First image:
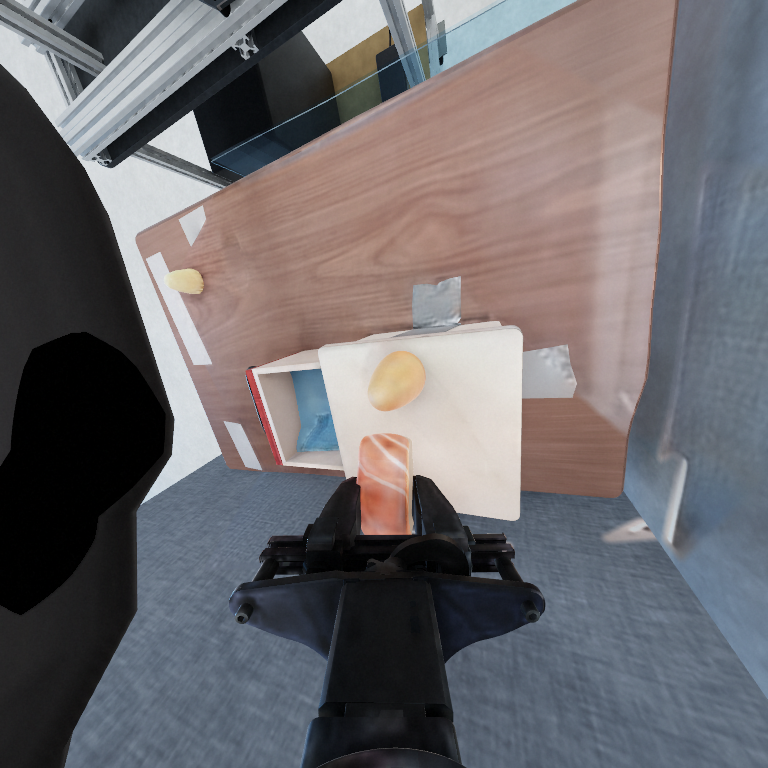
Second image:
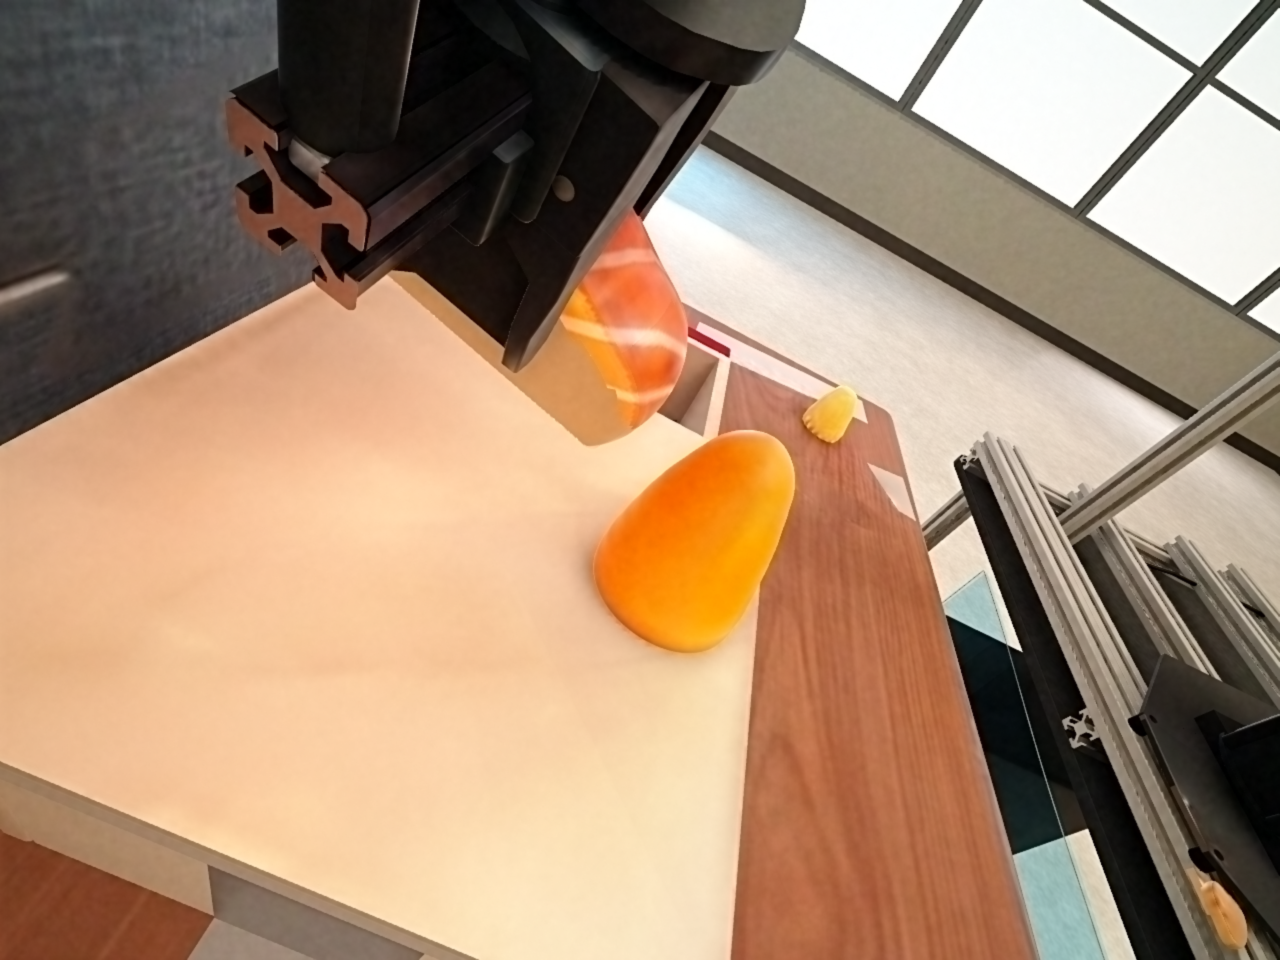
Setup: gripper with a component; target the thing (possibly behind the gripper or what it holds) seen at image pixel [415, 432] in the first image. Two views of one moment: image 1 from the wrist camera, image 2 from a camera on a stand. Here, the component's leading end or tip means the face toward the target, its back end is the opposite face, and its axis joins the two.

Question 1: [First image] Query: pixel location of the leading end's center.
(391, 475)
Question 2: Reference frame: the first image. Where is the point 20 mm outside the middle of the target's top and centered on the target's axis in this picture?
(408, 447)
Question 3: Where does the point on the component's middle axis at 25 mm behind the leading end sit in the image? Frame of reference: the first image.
(380, 493)
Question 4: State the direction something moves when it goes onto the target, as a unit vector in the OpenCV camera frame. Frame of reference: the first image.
[0.34, -0.33, 0.88]
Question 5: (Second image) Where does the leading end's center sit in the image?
(518, 321)
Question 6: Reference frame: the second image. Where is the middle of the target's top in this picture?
(475, 510)
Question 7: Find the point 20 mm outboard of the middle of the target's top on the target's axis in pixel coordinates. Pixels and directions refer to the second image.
(499, 447)
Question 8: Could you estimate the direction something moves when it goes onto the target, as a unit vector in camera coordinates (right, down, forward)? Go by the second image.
[-0.41, 0.67, 0.62]
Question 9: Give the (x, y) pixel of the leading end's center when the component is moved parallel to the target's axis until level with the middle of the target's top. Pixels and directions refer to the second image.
(462, 483)
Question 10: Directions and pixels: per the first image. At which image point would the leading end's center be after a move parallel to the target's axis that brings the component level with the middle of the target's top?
(409, 439)
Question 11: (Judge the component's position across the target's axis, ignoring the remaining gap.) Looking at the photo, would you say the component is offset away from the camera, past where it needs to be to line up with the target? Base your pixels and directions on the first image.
Yes
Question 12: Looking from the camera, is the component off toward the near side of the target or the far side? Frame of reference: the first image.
Far side
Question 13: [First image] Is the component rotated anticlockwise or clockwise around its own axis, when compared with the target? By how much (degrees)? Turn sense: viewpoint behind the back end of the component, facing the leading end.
Clockwise, 0.8°
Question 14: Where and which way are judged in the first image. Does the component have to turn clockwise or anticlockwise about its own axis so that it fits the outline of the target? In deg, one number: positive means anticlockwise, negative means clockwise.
+0.8
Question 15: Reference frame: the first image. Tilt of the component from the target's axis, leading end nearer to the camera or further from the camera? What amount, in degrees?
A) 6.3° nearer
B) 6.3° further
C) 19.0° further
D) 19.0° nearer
C
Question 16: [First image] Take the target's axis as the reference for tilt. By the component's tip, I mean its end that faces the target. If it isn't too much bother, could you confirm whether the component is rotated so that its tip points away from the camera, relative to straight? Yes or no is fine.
Yes
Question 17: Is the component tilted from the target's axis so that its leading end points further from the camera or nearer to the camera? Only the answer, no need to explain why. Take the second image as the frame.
Further
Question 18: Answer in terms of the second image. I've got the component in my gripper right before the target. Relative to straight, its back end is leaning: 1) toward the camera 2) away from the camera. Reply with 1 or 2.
1
